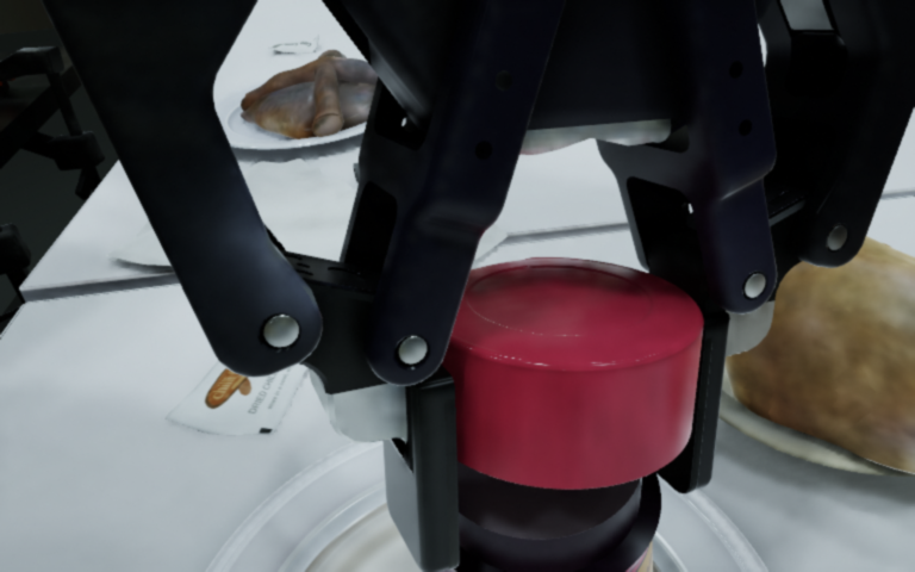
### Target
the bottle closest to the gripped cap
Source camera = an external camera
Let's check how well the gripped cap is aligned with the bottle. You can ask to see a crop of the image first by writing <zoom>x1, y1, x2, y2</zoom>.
<zoom>390, 172, 790, 572</zoom>
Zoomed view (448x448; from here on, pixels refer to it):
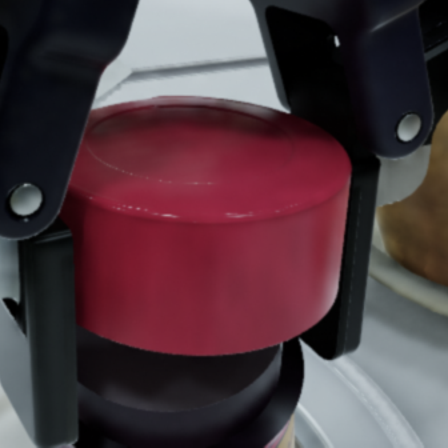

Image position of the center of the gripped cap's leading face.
(182, 263)

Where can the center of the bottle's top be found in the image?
(162, 308)

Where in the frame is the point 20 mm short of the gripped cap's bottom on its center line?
(187, 153)

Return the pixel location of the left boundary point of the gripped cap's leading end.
(35, 256)

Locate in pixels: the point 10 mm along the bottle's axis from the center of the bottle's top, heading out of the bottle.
(161, 268)

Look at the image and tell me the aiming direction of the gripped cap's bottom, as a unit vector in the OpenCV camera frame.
[0.01, 0.93, 0.36]

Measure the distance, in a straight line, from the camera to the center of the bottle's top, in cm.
14.5 cm

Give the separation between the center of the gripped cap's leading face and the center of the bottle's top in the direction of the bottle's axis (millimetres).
12.5 mm

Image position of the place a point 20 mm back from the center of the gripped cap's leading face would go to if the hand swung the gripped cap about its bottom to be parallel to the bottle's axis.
(181, 168)

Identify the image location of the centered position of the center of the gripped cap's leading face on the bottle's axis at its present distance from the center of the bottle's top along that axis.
(161, 257)

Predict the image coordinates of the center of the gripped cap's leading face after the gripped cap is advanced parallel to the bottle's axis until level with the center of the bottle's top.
(182, 314)

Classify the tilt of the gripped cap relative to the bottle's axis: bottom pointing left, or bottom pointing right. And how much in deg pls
Left, 3°

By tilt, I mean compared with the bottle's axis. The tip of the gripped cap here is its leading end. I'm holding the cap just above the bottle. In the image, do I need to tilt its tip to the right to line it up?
Yes

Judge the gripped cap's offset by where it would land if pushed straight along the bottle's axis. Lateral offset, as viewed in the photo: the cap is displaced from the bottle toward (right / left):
Right

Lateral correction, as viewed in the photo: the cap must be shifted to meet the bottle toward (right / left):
Left

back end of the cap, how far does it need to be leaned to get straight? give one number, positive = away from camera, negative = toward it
-14°

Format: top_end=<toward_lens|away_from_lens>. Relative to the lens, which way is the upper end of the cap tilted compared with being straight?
top_end=away_from_lens

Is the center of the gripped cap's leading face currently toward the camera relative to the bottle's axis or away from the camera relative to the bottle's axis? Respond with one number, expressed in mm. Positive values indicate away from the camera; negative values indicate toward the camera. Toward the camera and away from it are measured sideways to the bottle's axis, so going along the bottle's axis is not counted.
-1.3

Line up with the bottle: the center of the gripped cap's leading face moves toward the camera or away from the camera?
Away
